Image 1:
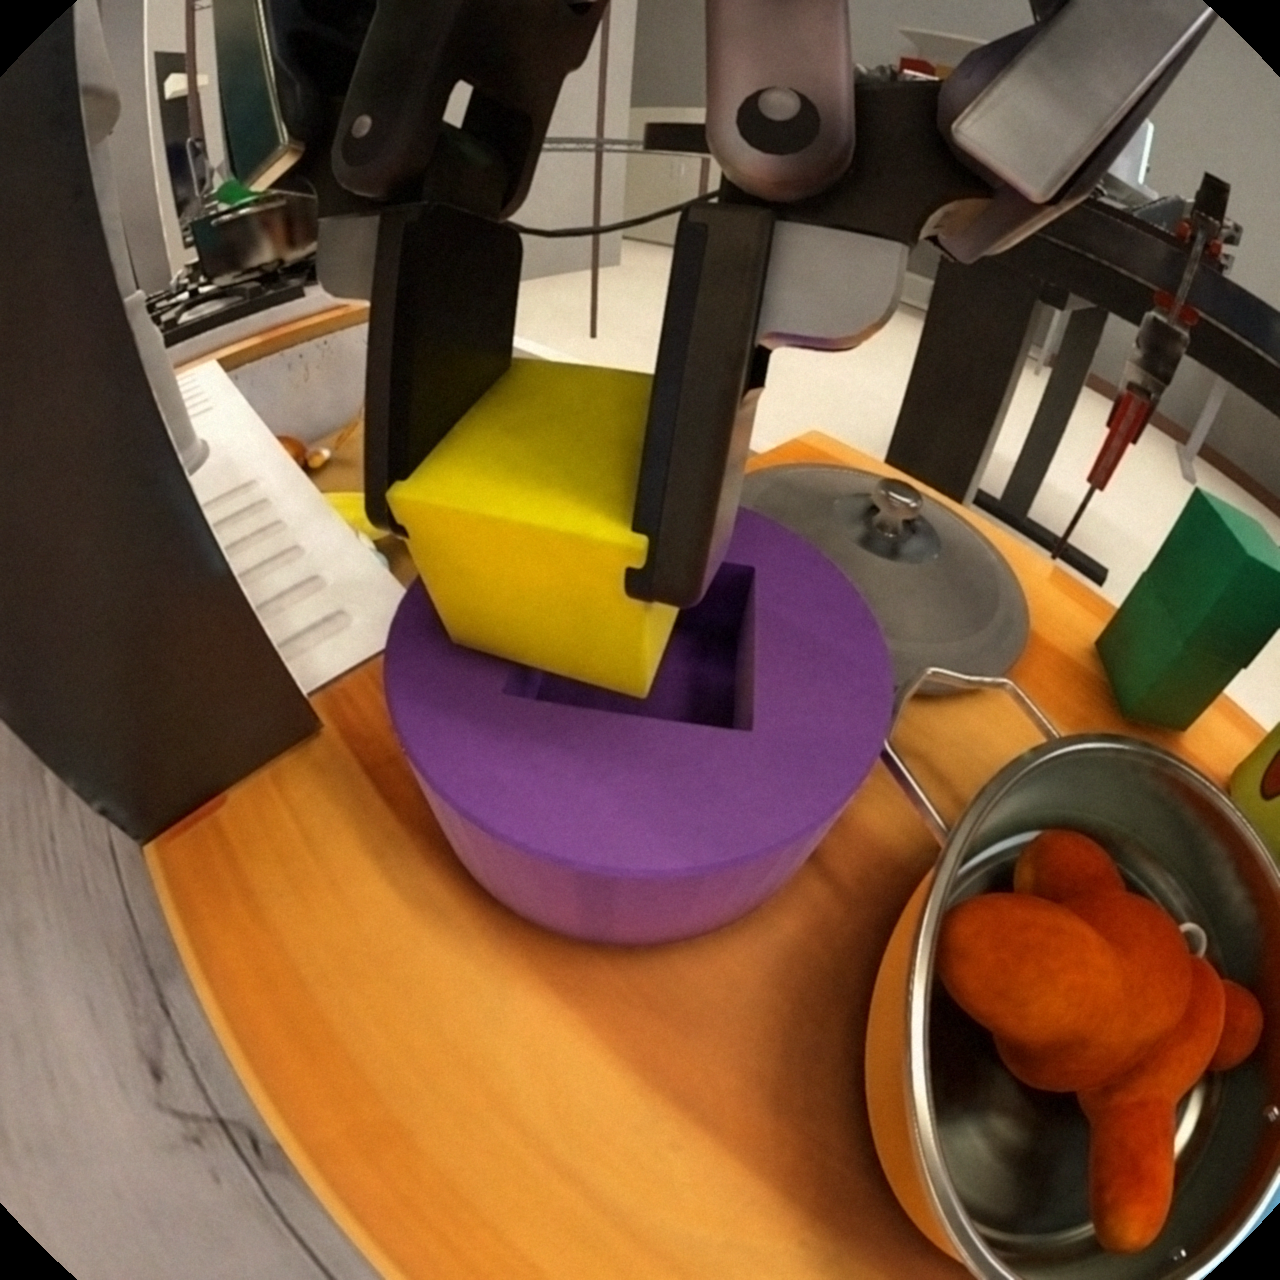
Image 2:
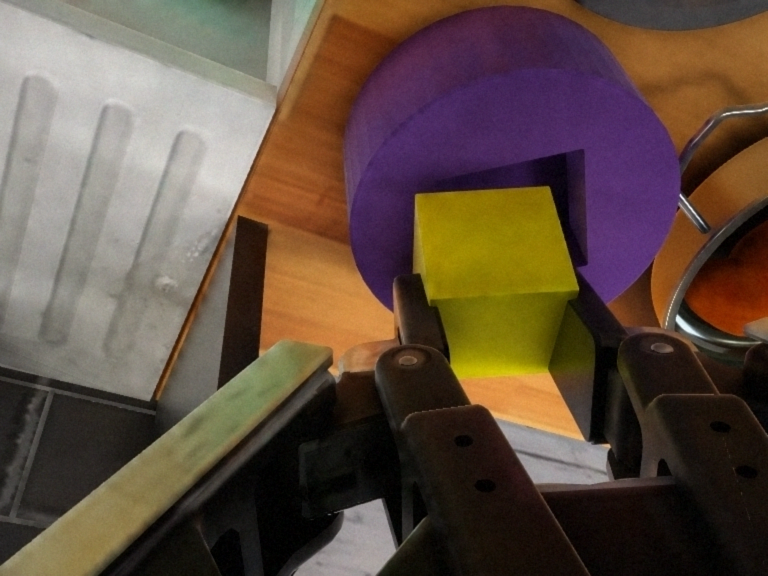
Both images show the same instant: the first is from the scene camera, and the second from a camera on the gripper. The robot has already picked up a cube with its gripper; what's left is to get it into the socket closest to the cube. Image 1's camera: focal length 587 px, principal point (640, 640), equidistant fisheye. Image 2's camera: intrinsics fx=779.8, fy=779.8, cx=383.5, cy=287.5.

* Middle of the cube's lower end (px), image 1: (583, 587)
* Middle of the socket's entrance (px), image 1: (643, 622)
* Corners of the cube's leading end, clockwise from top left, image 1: (536, 501), (704, 539), (645, 700), (451, 642)
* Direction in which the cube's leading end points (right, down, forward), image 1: [0.01, 0.55, 0.84]
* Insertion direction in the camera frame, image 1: [-0.06, 0.68, 0.73]
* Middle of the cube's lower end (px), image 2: (476, 236)
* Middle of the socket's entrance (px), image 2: (515, 225)
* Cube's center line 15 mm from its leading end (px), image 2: (486, 287)
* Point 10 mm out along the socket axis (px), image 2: (524, 252)
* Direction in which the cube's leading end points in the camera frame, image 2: [-0.07, -0.78, 0.62]
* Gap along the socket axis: 3 mm
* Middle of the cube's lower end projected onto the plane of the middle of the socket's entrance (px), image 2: (474, 227)
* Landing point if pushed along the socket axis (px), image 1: (583, 604)
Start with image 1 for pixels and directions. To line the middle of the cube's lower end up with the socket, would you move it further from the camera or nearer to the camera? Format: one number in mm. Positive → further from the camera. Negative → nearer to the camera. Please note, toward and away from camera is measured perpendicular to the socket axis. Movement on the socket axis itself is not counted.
-3
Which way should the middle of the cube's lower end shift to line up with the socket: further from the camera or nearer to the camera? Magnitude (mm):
3 mm nearer
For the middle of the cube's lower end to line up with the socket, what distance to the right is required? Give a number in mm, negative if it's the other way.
9
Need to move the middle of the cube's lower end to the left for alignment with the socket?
No
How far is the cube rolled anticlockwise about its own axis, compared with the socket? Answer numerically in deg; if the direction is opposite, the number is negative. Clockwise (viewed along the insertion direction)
-10
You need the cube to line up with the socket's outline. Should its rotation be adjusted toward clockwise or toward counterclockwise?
It should be adjusted toward counterclockwise.
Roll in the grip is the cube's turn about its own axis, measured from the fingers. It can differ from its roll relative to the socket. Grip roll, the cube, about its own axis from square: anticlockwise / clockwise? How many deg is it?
0°
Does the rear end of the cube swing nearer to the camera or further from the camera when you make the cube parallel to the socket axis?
Further
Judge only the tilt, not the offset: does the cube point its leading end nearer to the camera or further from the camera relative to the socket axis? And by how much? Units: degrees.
10° further
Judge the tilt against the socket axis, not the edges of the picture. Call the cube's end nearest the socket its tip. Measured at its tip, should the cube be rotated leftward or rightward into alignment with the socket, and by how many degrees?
Leftward, 4°
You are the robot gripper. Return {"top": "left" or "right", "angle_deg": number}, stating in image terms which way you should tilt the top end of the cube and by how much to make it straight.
{"top": "right", "angle_deg": 4}
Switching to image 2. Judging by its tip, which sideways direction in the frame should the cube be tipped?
Left
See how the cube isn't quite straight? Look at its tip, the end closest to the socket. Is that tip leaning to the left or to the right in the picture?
Right
